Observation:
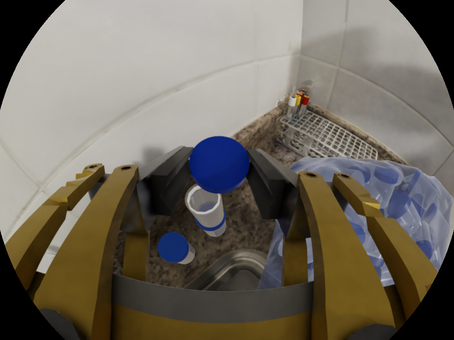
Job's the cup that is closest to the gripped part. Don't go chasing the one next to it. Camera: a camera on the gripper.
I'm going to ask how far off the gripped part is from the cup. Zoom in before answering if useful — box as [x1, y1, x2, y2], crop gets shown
[170, 130, 300, 260]
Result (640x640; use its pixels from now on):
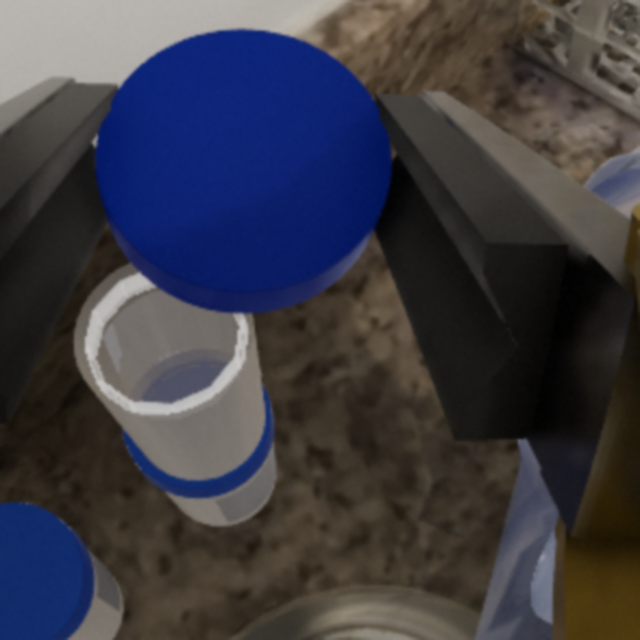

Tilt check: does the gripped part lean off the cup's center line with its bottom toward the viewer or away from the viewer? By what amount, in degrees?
15° away

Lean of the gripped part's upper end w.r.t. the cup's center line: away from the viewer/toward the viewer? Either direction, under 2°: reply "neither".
toward

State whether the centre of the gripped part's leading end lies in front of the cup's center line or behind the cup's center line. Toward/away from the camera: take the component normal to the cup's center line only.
in front

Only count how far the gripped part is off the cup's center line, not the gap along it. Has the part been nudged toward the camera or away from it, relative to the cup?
Toward it

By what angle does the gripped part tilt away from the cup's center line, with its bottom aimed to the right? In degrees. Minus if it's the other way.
-4

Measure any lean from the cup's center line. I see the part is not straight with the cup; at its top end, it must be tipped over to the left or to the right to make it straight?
It must be tipped to the left.

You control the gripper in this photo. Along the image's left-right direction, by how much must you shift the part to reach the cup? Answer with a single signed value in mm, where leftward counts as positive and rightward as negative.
+23.2 mm

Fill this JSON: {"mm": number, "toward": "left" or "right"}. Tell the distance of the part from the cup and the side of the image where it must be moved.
{"mm": 23.2, "toward": "left"}

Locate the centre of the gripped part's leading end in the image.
[242, 178]

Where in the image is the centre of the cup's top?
[163, 333]

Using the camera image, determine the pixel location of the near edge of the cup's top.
[183, 405]

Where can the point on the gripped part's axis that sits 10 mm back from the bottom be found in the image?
[244, 148]

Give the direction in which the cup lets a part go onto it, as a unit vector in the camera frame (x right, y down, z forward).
[0.08, 0.62, 0.78]

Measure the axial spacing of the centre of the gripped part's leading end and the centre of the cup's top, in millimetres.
65.5

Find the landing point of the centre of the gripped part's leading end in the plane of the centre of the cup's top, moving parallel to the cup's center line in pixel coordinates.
[275, 360]

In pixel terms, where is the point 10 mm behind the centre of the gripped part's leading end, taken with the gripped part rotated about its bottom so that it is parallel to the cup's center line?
[235, 136]
